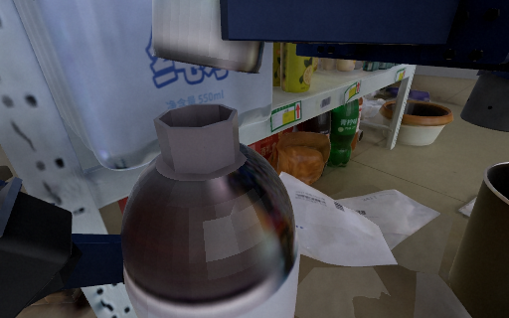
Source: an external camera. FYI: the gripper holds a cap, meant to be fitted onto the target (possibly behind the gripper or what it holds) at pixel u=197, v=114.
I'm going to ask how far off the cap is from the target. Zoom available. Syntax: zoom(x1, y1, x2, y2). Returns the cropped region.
zoom(110, 0, 310, 200)
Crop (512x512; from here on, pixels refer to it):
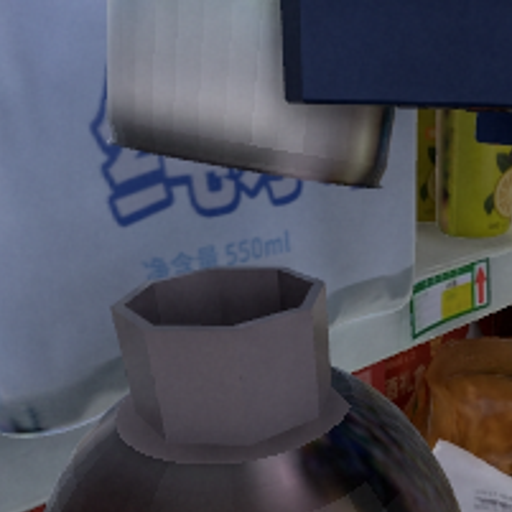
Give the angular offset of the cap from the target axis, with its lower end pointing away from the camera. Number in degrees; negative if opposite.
-4
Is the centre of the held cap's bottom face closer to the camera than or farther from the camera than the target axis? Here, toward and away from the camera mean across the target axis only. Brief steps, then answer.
Lower end at [251, 164], target at [222, 292]
Gap along the axis ≈ 14.7 mm
Pushed straight on, it lands at [265, 284]
Its miss has a component of 4.5 px farther from the camera
Scale that way ≈ 2.28 px/mm
Offset = 4.5 / 2.28 = 2.0 mm
=> farther
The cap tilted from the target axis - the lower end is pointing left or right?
left
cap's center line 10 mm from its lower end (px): [259, 71]
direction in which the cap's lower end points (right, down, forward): [-0.16, 0.91, 0.37]
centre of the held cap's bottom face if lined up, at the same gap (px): [204, 169]
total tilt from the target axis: 12°
